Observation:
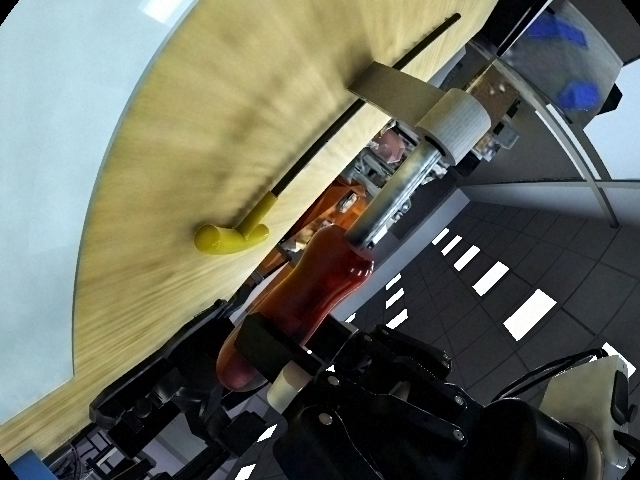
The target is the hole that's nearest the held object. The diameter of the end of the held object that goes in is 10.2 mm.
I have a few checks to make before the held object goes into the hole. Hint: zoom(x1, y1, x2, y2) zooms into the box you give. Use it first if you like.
zoom(370, 120, 480, 230)
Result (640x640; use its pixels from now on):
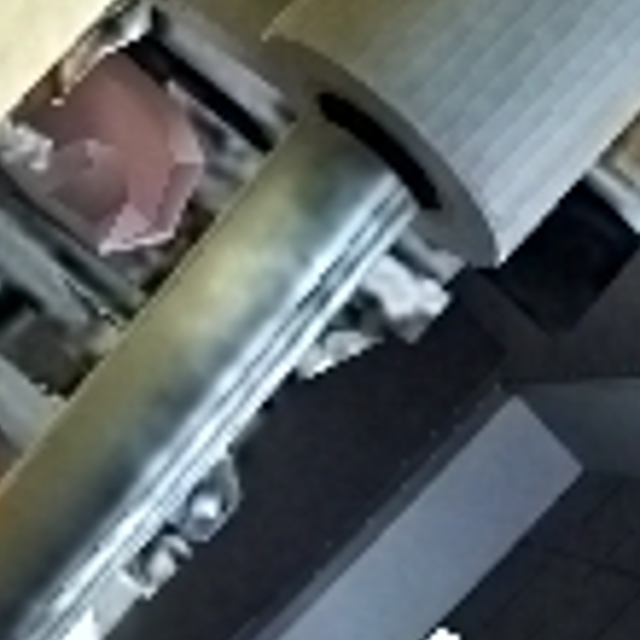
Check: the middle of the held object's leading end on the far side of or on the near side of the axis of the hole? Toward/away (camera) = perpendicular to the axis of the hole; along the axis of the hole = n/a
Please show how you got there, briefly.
Leading end at (360, 161), hole at (378, 152)
Gap along the axis ≈ 0.7 mm
Pushed straight in, it lands at (367, 154)
Its miss has a component of 9.5 px to the far side
Scale that way ≈ 3.56 px/mm
Offset = 9.5 / 3.56 = 2.7 mm
So: Far side
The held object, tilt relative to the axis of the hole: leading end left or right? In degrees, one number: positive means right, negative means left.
-4
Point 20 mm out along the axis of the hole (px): (177, 364)
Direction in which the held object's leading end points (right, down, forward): [0.61, -0.74, -0.30]
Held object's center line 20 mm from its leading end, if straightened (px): (164, 368)
